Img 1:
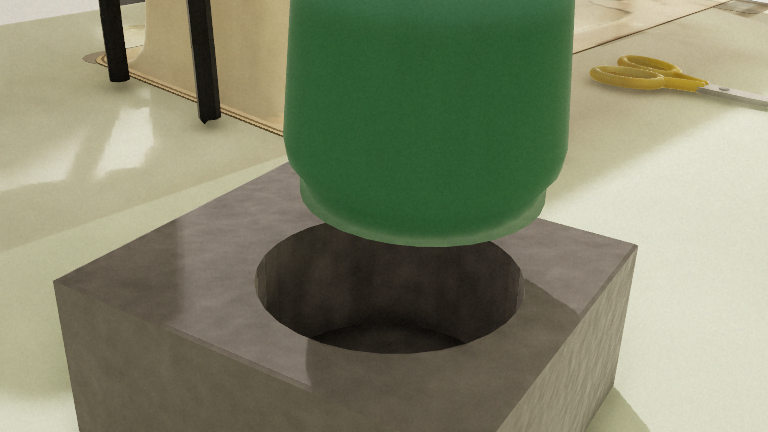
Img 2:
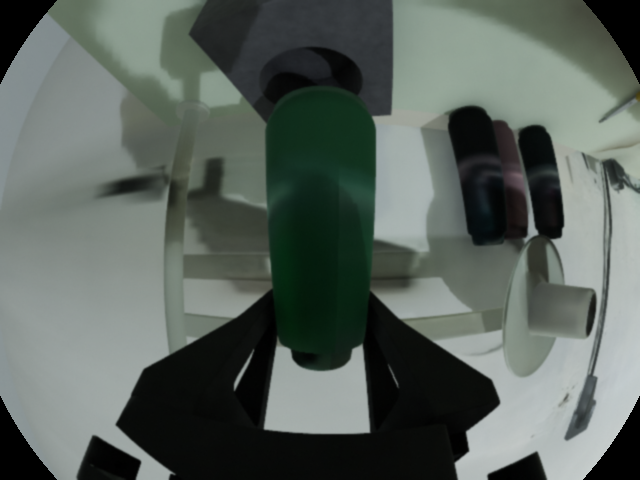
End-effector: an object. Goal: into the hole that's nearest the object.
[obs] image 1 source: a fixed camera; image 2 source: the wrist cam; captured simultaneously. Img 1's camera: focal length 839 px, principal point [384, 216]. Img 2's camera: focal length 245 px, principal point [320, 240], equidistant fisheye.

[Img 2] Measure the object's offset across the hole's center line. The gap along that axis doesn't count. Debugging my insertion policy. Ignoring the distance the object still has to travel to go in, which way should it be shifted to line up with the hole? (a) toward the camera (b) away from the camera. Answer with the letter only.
a
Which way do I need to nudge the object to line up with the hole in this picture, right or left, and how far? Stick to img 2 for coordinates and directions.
Left, 5.2 mm
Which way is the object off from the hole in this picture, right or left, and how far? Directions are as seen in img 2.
Right, 5.2 mm
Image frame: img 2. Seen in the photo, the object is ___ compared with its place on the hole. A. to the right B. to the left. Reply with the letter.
A
